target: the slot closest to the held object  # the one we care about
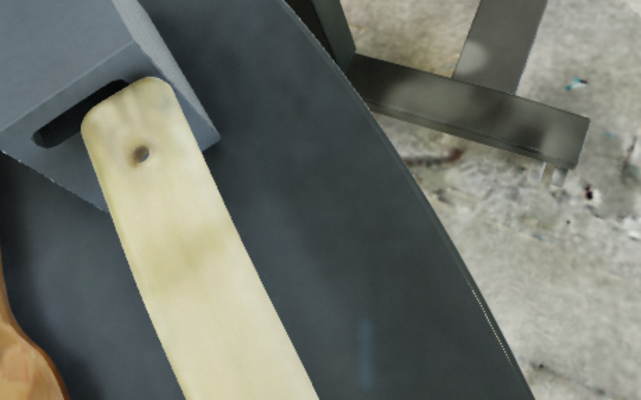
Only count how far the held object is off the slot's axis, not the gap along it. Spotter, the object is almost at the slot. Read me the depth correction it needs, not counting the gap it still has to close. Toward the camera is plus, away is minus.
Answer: -3.8 mm
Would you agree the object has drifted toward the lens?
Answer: Yes
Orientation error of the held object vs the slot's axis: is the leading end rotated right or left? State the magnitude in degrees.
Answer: right, 3 degrees
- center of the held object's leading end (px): (120, 95)
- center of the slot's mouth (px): (83, 114)
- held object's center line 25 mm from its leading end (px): (156, 177)
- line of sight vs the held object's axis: 55 degrees
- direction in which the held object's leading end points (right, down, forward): [-0.40, -0.78, 0.47]
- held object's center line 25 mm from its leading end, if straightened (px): (162, 174)
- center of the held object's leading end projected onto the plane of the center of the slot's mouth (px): (116, 88)
